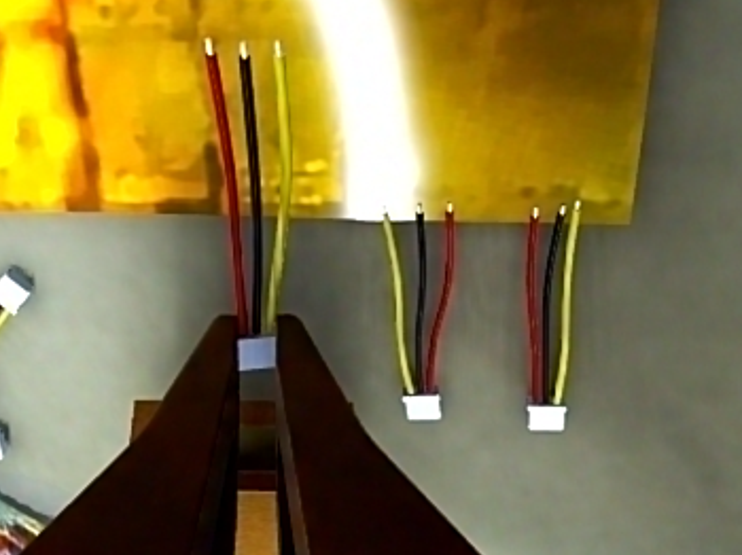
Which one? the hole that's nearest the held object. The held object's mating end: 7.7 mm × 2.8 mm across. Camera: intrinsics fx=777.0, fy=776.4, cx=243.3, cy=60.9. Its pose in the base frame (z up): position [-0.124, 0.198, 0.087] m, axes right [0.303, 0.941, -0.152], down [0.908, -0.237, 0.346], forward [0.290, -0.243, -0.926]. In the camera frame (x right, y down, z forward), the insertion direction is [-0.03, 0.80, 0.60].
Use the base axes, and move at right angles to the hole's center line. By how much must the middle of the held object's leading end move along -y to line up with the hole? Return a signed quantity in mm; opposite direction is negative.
0.0
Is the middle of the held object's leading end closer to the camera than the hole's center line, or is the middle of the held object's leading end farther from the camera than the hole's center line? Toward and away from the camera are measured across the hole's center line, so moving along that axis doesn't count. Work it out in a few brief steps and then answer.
Leading end at [255, 363], hole at [250, 448]
Gap along the axis ≈ 14.9 mm
Pushed straight in, it lands at [251, 417]
Its miss has a component of 31.0 px farther from the camera
Scale that way ≈ 6.44 px/mm
Offset = 31.0 / 6.44 = 4.8 mm
So: farther
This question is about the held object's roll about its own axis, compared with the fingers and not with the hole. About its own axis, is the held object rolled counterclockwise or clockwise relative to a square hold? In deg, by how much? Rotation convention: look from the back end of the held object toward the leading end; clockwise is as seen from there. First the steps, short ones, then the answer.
Across its leading end, its midline runs from [234, 365] to [276, 361]
Square in the fingers, that would run from [233, 362] to [277, 363]
So it's rolled about 9° counterclockwise
So: counterclockwise, 9 degrees
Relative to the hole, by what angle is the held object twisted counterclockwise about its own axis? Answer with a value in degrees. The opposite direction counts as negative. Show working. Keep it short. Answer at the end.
Across its leading end, its midline runs from [234, 365] to [276, 361]
Matched to the hole, that would run from [233, 363] to [277, 363]
So it's rolled about 7° counterclockwise
So: 7
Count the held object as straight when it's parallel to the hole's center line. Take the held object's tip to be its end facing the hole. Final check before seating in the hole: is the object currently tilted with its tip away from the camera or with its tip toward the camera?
It is tilted with its tip 9° toward the camera.
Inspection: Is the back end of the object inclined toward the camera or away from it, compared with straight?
The back end is inclined 9° away from the camera.
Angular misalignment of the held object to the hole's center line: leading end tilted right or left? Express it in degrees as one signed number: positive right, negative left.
2
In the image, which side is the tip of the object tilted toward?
Right
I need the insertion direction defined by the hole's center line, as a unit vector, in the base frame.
[0.89, -0.36, -0.27]
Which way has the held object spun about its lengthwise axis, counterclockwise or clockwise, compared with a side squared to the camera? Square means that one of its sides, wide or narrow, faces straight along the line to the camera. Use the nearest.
counterclockwise
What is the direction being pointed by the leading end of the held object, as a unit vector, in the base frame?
[0.94, -0.33, -0.12]
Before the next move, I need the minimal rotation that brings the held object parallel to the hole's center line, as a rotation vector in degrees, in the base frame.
[3, 9, -2]
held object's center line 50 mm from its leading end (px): [264, 51]
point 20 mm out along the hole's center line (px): [255, 374]
